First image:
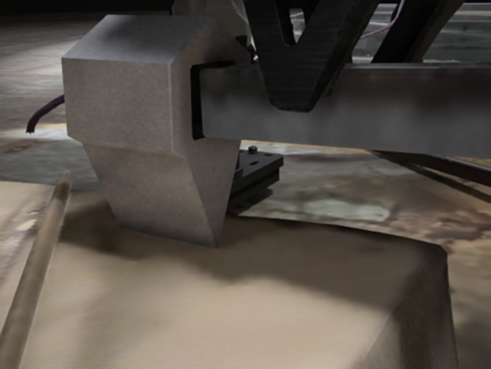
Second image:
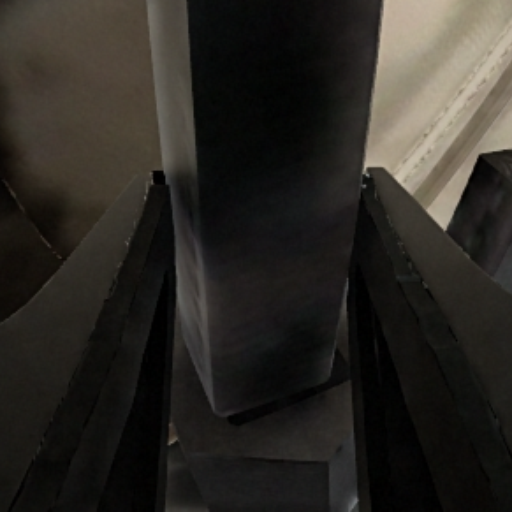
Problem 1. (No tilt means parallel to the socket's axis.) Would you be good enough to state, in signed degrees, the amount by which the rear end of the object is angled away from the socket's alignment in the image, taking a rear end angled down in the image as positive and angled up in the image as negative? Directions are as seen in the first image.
-2.5°

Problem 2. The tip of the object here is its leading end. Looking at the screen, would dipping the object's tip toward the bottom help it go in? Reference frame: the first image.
No

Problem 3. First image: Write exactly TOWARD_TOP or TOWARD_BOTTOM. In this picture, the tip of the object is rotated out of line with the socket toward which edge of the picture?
TOWARD_BOTTOM

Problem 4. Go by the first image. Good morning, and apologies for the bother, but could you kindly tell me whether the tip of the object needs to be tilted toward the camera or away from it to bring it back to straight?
Toward

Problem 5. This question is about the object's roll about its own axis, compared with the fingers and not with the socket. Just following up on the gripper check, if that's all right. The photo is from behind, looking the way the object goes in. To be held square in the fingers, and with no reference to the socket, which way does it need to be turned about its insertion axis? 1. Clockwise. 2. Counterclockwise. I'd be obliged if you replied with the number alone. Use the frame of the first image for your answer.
1

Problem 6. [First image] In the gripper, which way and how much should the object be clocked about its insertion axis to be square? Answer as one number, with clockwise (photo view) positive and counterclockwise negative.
21.4°

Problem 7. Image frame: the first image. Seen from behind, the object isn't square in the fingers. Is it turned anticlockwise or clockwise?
anticlockwise

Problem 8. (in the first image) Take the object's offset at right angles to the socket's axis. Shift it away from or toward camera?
Toward
